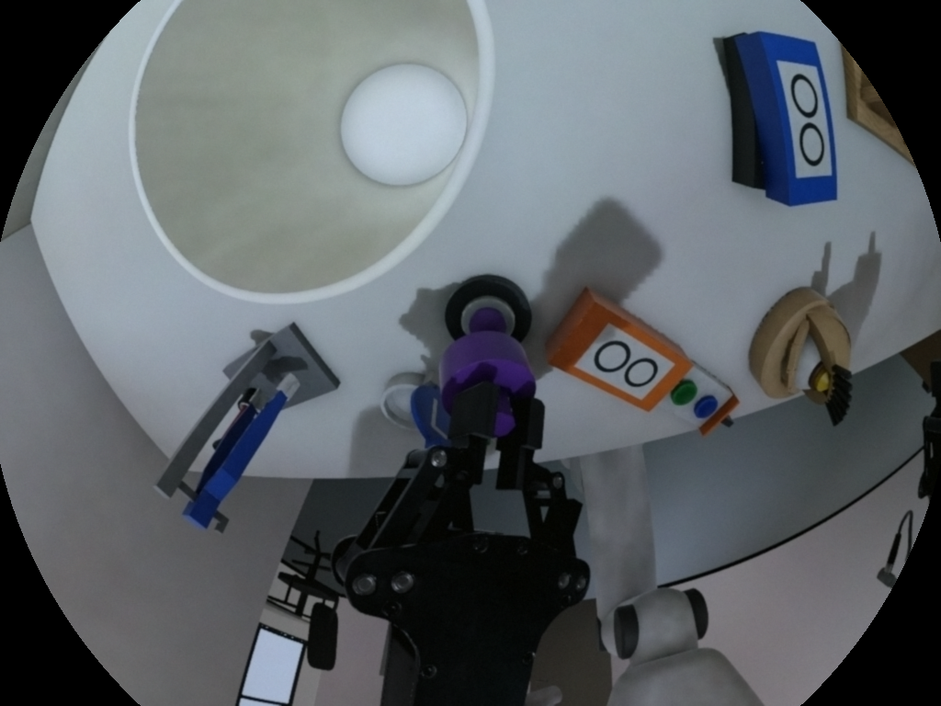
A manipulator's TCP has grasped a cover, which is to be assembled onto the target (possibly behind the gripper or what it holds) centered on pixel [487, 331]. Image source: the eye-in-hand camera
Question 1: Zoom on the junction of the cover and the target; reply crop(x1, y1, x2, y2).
crop(400, 280, 590, 470)
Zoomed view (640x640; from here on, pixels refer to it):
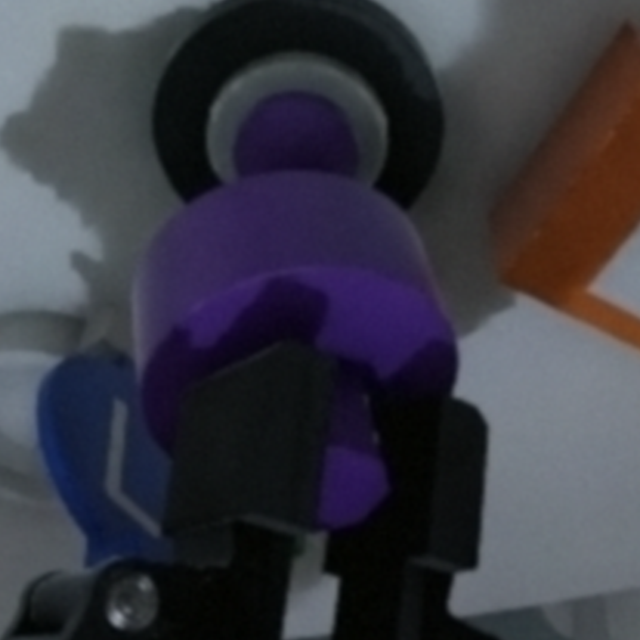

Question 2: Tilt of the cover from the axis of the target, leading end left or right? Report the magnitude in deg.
11 degrees left

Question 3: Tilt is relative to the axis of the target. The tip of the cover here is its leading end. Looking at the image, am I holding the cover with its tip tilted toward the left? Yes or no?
Yes

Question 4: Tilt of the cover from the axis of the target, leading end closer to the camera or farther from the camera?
closer

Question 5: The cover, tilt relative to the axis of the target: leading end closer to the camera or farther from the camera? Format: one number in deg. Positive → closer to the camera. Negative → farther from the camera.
+4

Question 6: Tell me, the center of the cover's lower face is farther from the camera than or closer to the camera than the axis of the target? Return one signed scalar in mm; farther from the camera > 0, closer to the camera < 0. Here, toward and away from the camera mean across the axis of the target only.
-2.2

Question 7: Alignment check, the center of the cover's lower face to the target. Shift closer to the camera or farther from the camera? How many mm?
2.2 mm farther
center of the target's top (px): [294, 171]
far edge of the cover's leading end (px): [271, 393]
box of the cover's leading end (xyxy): [132, 169, 424, 393]
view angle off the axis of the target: 31 degrees
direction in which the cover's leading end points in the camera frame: [-0.11, -0.63, 0.77]
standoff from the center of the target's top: 33.3 mm
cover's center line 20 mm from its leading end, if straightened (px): [272, 397]
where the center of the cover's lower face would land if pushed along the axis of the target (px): [290, 158]
